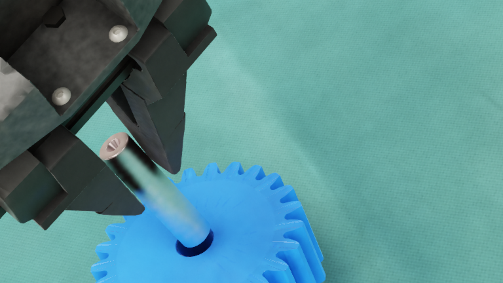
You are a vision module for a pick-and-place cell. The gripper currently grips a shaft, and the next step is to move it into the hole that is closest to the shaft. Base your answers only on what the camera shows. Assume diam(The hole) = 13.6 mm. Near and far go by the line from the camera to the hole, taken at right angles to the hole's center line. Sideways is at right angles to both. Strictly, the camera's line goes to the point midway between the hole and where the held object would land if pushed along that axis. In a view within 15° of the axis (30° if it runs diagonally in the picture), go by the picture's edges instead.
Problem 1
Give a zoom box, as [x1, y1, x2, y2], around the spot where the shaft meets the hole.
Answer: [130, 133, 280, 283]
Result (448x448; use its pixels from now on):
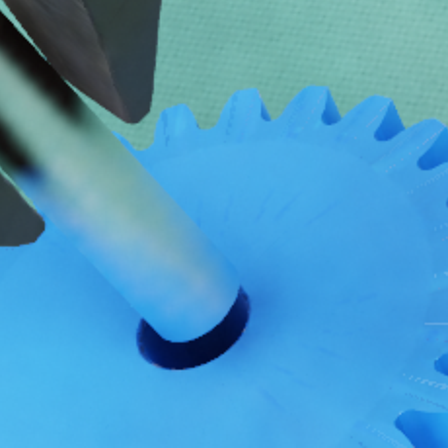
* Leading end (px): [199, 303]
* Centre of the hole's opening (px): [193, 323]
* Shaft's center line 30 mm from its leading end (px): [54, 147]
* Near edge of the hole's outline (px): [211, 357]
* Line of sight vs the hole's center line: 48 degrees
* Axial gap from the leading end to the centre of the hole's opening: 4.9 mm
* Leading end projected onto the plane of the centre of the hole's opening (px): [213, 330]
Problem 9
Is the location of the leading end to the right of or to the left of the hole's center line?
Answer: Right
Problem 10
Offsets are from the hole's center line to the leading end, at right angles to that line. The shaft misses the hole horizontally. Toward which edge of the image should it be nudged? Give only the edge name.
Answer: left
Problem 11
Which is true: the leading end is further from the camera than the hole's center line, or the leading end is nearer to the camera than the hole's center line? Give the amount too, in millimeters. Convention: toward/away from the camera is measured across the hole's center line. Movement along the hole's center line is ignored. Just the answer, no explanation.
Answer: Nearer, 2.7 mm
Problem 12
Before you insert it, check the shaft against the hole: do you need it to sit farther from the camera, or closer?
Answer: Farther
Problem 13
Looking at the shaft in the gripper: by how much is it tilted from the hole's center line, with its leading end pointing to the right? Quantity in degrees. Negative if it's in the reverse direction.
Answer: 13
